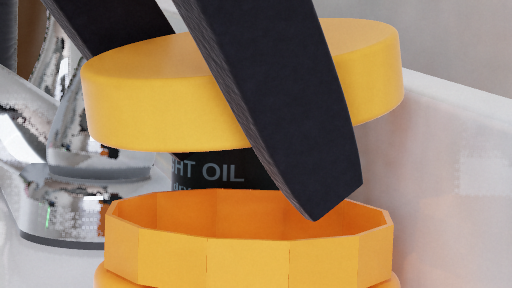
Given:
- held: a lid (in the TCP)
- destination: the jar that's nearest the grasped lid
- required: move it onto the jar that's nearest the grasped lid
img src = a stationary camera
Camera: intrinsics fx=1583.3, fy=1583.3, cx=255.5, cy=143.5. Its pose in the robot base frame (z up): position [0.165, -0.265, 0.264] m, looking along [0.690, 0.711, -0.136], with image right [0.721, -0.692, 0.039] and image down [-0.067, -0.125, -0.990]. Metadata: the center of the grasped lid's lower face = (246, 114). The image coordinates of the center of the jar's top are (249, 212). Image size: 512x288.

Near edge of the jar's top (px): (249, 240)
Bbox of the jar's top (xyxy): [107, 187, 393, 240]
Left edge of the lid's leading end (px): (89, 132)
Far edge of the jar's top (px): (250, 188)
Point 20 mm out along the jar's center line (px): (253, 126)
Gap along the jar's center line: 22 mm
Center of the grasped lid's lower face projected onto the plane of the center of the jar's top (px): (243, 206)
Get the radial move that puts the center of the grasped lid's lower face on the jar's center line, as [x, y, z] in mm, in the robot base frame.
[-4.0, -6.5, 0.0]
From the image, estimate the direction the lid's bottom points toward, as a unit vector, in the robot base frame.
[0.17, -0.05, -0.98]
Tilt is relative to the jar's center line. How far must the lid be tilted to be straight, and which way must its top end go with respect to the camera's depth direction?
5 degrees, top end away from the camera
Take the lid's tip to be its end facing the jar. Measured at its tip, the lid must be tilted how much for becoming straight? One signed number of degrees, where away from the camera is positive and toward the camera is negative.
-5°
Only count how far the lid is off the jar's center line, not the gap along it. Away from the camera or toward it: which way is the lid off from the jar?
away
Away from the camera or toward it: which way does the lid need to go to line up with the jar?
toward
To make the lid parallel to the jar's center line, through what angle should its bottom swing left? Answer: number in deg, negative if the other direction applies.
9
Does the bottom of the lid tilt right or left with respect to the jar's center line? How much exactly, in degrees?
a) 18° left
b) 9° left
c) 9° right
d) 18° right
c
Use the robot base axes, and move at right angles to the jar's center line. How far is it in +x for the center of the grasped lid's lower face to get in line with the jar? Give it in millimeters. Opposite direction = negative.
-4
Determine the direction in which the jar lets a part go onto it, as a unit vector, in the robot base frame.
[0.00, 0.00, -1.00]
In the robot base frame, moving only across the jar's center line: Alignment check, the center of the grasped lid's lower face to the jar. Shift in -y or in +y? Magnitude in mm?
-y, 6 mm
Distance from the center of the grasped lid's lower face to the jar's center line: 8 mm
